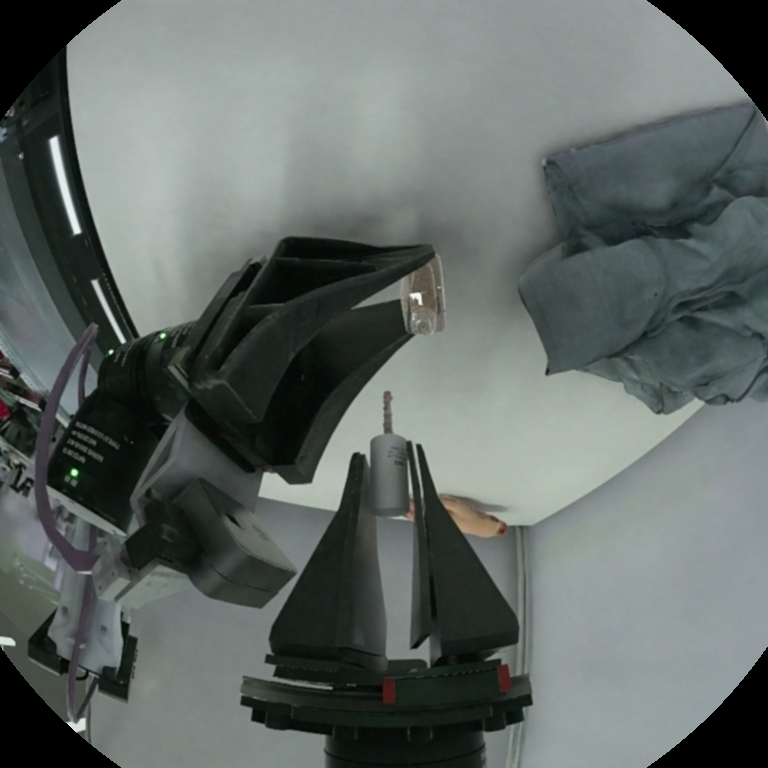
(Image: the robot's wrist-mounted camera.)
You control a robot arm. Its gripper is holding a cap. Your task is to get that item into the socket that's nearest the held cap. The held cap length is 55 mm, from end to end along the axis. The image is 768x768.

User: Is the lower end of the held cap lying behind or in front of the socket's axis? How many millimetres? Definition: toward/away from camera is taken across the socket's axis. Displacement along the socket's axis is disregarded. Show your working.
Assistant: Leading end at (387, 391), socket at (423, 328)
Gap along the axis ≈ 21.0 mm
Pushed straight in, it lands at (390, 357)
Its miss has a component of 30.7 px away from the viewer
Scale that way ≈ 1.57 px/mm
Offset = 30.7 / 1.57 = 19.6 mm
Answer: 19.6 mm behind
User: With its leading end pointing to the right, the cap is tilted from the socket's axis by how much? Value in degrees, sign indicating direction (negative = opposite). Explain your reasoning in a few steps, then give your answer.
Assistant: Leading end at (387, 391)
50 mm back along its center line: (389, 501)
If it were straight, that would be at (376, 500)
The difference has a component of 13.0 px to the right
At about 2.76 px/mm, that's 13.0 / 2.76 = 4.7 mm
Its rear end leans asin(4.7 / 50) = 5° that way, so its leading end points to the left
Answer: -5
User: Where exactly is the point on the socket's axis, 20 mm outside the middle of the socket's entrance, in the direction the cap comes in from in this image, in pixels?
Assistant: (423, 361)
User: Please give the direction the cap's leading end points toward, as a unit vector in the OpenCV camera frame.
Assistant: [-0.01, -0.79, 0.62]
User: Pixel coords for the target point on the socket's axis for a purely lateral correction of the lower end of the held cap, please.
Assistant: (423, 363)
